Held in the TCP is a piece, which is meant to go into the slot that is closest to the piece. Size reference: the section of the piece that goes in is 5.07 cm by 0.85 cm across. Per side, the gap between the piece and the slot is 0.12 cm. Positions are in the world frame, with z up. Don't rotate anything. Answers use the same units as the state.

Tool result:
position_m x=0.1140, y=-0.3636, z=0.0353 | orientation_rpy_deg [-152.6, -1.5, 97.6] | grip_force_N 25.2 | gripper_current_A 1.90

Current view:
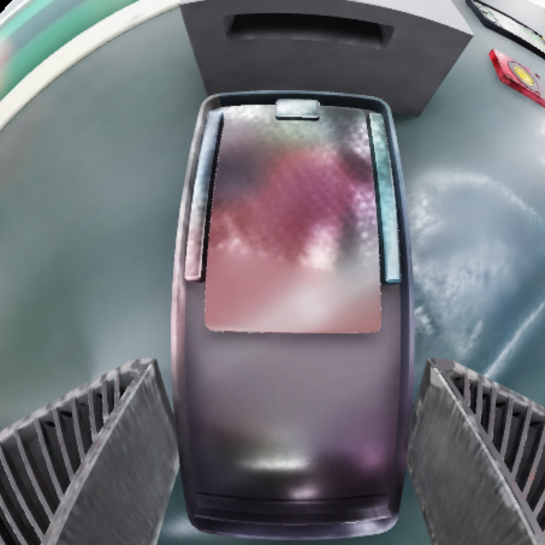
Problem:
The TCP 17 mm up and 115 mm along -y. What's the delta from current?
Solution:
x=0.0000, y=-0.1150, z=0.0170
